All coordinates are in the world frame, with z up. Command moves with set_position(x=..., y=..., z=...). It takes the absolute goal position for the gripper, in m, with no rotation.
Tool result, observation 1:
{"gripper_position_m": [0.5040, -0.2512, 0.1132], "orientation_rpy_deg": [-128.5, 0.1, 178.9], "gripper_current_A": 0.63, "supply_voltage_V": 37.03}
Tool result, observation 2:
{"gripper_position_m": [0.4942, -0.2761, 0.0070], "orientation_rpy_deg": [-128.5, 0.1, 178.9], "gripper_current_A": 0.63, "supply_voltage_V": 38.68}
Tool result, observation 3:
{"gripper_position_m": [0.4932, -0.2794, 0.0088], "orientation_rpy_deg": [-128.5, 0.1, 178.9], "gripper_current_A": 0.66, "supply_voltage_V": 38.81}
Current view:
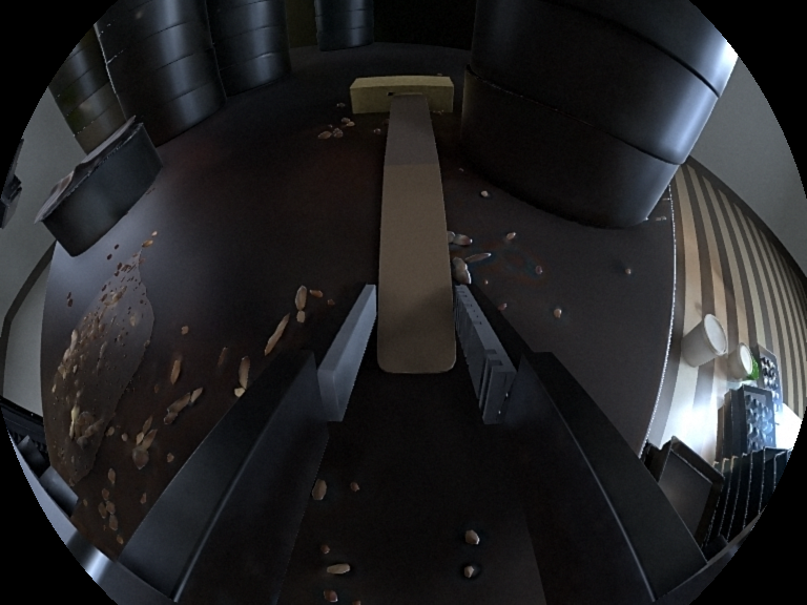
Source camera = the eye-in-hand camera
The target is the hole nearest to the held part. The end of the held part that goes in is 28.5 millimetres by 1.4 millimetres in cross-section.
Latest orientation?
[-128.5, 0.1, 178.9]
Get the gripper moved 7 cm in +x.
set_position(x=0.5632, y=-0.2794, z=0.0088)
